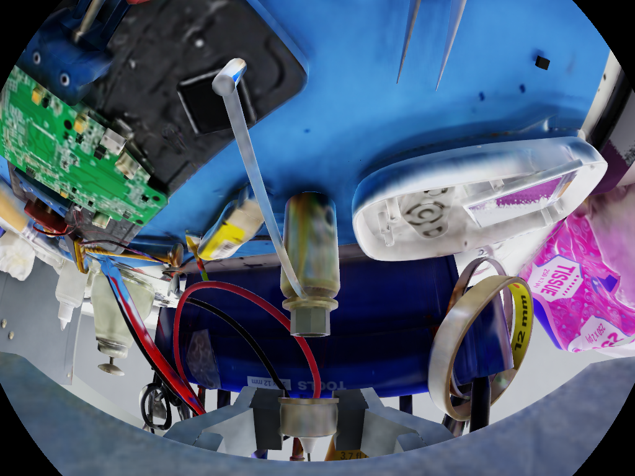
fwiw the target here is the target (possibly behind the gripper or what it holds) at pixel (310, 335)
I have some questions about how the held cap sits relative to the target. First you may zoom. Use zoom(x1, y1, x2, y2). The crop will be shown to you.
zoom(190, 256, 410, 476)
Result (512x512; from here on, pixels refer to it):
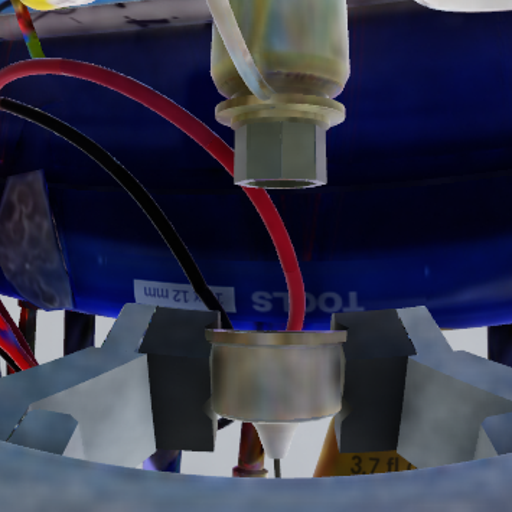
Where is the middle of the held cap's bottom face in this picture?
(276, 331)
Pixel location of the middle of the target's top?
(280, 184)
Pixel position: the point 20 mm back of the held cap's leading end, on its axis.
(276, 461)
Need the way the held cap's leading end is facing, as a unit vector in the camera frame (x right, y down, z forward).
[-0.01, -0.80, 0.60]
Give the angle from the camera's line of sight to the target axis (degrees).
83 deg
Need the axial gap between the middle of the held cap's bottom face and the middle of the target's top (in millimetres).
22.3 mm
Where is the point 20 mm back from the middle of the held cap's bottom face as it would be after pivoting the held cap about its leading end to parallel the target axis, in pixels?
(277, 456)
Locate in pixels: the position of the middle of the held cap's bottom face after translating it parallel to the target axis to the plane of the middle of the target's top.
(275, 182)
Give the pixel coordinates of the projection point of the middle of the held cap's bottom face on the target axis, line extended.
(281, 330)
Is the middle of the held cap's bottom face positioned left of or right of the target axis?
Left
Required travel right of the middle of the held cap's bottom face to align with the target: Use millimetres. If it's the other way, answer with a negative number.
0.8
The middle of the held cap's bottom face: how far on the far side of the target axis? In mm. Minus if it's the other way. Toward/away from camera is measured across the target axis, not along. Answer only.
-1.9
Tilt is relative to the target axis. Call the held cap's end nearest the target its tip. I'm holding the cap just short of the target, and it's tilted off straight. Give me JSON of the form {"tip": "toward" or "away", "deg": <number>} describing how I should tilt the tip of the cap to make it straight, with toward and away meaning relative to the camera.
{"tip": "toward", "deg": 7}
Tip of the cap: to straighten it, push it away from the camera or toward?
Toward
